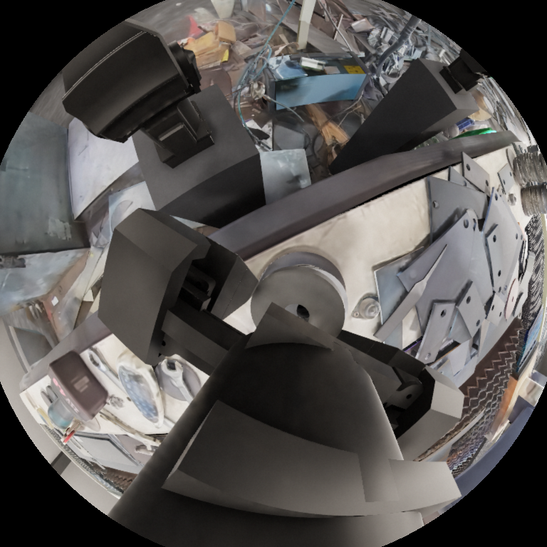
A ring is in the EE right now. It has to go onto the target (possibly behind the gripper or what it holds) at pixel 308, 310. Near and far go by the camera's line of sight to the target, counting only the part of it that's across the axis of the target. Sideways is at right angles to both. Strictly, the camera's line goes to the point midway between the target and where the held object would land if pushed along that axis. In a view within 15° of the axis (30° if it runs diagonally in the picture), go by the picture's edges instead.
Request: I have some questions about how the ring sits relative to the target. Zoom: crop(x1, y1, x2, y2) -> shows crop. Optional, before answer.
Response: crop(180, 190, 370, 380)
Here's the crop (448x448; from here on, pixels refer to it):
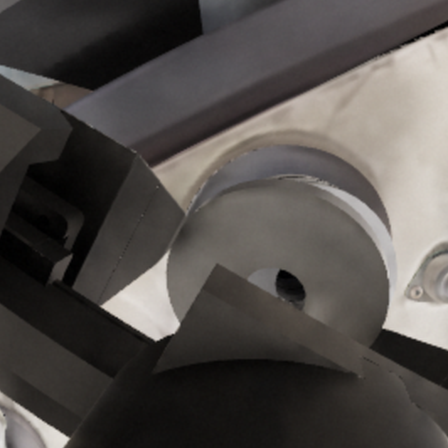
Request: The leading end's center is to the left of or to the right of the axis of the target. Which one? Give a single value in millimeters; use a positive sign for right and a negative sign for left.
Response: -8
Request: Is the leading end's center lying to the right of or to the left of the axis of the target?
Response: left
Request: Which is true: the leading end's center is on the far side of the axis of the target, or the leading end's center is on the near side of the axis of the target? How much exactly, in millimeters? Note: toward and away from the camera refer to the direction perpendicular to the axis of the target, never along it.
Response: 10 mm to the near side
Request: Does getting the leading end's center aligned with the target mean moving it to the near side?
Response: no
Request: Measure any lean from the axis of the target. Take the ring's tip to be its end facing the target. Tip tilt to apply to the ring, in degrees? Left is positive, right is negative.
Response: +20°
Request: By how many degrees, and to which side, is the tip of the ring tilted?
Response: 20° to the right
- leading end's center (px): [278, 283]
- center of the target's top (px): [304, 283]
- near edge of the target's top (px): [261, 194]
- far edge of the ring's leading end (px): [320, 364]
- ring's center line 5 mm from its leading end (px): [275, 291]
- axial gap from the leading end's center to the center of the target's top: 16 mm
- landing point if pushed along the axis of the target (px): [272, 269]
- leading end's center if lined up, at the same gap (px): [312, 297]
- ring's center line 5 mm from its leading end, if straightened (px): [280, 288]
